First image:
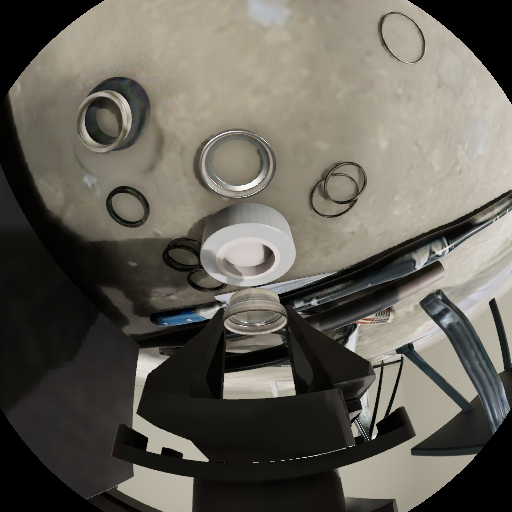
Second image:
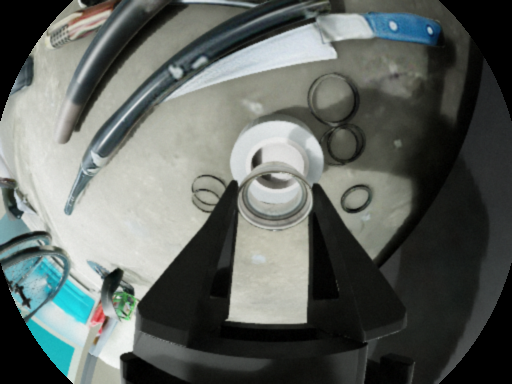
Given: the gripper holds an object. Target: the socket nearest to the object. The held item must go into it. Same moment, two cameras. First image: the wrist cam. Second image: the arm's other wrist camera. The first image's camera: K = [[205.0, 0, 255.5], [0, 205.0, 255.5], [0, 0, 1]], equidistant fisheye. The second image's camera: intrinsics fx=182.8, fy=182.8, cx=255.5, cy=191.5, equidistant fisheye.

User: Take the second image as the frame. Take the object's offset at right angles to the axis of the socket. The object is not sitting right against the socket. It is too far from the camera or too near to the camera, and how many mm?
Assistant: Too near to the camera, by 5.2 mm.
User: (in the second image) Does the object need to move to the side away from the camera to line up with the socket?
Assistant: Yes
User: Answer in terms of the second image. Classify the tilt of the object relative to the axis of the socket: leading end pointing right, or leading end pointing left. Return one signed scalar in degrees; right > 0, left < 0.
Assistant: -1
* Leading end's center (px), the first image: [254, 300]
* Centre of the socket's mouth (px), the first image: [248, 260]
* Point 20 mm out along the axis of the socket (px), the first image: [249, 282]
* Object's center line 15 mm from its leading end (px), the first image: [255, 320]
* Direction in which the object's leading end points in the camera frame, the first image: [-0.05, -0.75, 0.66]
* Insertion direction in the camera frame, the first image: [-0.06, -0.75, 0.65]
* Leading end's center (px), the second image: [274, 185]
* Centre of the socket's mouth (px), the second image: [277, 167]
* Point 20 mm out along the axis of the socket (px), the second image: [278, 182]
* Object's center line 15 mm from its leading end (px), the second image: [275, 201]
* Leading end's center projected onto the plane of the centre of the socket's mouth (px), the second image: [274, 161]
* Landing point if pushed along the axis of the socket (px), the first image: [251, 264]
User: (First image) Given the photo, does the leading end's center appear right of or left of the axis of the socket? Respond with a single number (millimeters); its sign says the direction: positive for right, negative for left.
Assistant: 2.7
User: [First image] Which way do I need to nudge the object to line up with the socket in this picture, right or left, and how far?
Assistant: Left, 2.7 mm
